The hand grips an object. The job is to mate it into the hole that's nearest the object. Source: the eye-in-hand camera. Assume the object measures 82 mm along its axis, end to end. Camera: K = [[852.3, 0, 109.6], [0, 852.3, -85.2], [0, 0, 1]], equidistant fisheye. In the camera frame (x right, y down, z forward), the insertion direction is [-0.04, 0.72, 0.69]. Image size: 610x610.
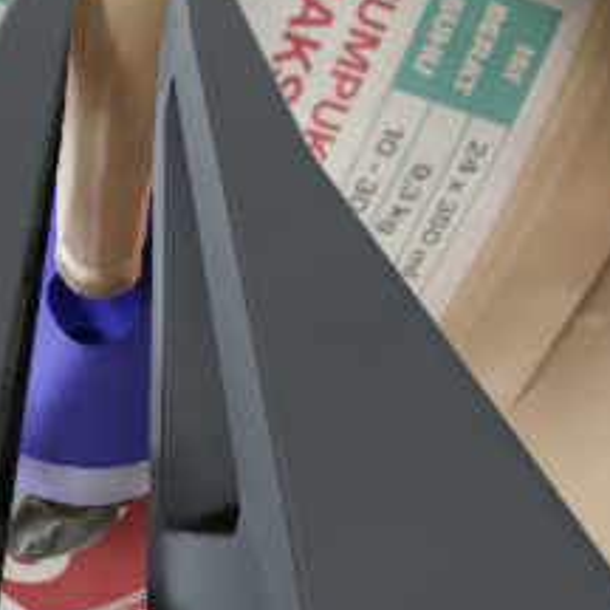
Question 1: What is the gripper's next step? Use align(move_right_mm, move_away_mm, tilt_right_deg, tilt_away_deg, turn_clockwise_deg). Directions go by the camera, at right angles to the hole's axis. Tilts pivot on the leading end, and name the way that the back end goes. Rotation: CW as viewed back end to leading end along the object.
align(-0.4, -5.1, -1, -9, 0)

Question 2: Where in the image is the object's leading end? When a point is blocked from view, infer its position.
(97, 263)

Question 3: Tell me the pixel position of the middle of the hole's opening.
(92, 300)

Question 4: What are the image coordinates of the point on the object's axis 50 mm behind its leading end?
(114, 57)

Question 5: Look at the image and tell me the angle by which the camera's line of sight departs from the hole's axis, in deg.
21 degrees

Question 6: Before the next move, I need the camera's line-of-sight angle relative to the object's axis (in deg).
32 degrees

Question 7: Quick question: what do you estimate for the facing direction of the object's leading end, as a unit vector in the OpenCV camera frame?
[-0.05, 0.82, 0.57]

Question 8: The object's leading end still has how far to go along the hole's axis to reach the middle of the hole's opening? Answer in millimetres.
4.9 mm

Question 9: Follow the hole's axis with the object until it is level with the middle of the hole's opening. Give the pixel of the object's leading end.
(96, 274)

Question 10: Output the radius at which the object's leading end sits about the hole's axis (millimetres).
5.1 mm
